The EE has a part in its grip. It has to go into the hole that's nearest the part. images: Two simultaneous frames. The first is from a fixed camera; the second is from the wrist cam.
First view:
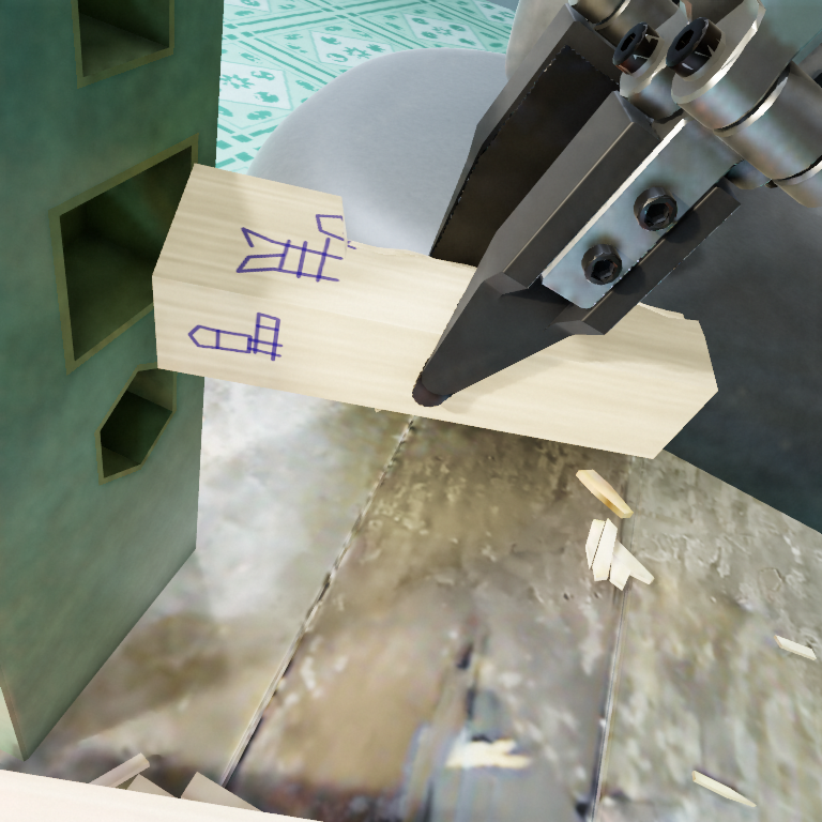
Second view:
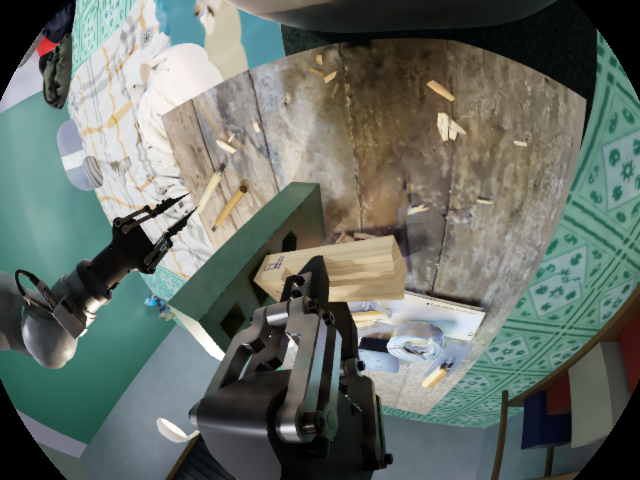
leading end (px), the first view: x=176, y=266
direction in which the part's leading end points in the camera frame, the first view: [-0.97, -0.18, -0.16]
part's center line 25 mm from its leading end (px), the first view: x=310, y=293
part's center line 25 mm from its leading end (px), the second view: x=296, y=277
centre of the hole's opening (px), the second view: x=264, y=279
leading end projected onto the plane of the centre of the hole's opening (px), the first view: x=142, y=251
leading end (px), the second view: x=271, y=279
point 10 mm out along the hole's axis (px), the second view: x=274, y=282
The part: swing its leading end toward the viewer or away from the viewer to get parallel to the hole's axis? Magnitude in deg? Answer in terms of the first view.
away, 17°
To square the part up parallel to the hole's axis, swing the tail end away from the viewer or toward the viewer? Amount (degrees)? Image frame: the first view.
toward, 17°
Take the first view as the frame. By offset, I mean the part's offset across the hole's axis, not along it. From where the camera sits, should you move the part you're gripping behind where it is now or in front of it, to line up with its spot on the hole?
In front
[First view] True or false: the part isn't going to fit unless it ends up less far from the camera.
True
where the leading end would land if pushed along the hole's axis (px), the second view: x=264, y=276
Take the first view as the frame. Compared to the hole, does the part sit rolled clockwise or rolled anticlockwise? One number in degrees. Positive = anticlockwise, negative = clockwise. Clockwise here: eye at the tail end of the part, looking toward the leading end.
+11
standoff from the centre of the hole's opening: 7 mm
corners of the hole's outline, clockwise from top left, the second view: x=268, y=252, x=277, y=282, x=261, y=306, x=247, y=277
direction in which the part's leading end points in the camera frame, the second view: [-0.83, 0.15, 0.54]
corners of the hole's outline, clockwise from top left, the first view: x=59, y=215, x=191, y=145, x=188, y=275, x=74, y=361
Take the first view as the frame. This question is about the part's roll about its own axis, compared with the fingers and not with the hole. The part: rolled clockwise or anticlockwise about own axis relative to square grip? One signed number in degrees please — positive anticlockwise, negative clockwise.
+11
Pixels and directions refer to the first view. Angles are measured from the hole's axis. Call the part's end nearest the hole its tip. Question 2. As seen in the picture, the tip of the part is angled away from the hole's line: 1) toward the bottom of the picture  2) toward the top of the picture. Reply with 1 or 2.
1
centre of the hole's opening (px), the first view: x=134, y=250
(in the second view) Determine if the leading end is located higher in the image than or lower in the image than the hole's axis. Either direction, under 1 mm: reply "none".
higher
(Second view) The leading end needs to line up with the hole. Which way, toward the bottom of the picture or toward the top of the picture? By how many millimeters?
down, 2 mm
